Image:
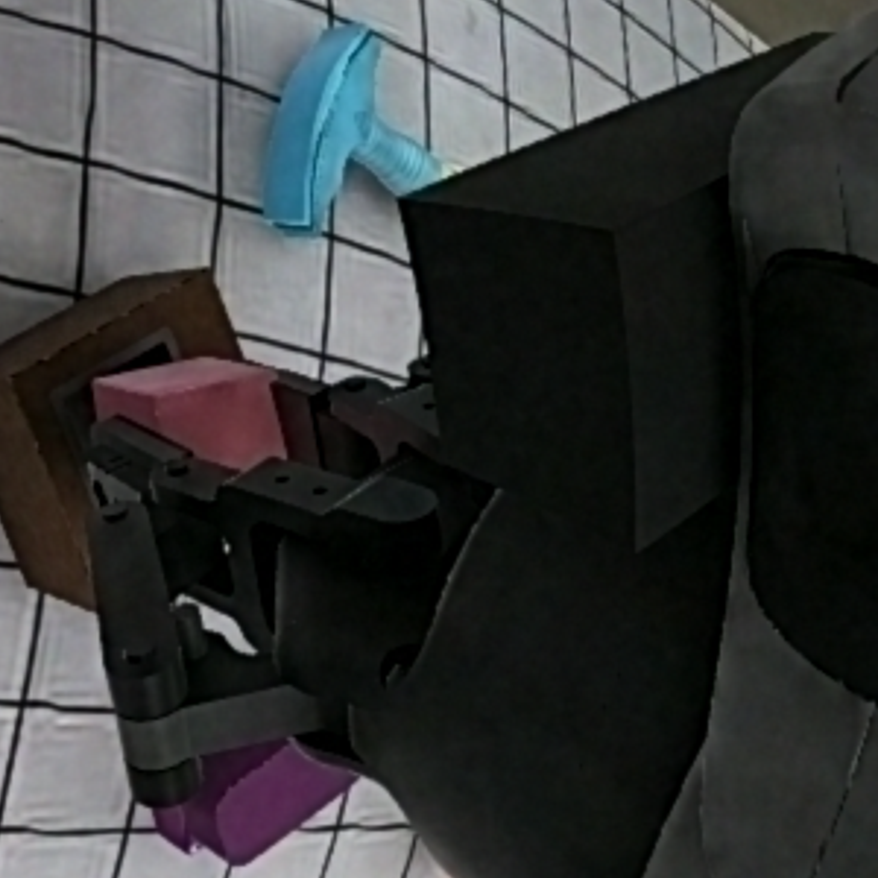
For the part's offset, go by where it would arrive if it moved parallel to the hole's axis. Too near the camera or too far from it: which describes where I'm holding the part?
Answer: Too far from it.
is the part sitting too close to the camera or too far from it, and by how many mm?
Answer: too far from the camera, 2.3 mm
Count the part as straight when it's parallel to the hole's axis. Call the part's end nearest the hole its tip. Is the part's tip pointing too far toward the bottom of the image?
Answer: No
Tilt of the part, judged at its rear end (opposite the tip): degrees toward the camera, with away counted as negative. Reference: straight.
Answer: 6°
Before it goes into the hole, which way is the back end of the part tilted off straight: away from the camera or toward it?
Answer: The back end is tilted 6° toward the camera.
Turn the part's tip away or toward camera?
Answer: toward
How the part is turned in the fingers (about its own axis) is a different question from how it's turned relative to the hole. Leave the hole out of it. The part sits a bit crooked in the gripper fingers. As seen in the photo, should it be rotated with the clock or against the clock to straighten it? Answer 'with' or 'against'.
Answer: against
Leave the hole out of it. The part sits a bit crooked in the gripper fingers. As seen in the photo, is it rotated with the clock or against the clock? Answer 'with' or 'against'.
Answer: with
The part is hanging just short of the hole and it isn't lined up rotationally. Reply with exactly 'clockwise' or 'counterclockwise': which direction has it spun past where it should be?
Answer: clockwise
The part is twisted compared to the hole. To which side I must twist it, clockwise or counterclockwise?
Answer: Counterclockwise
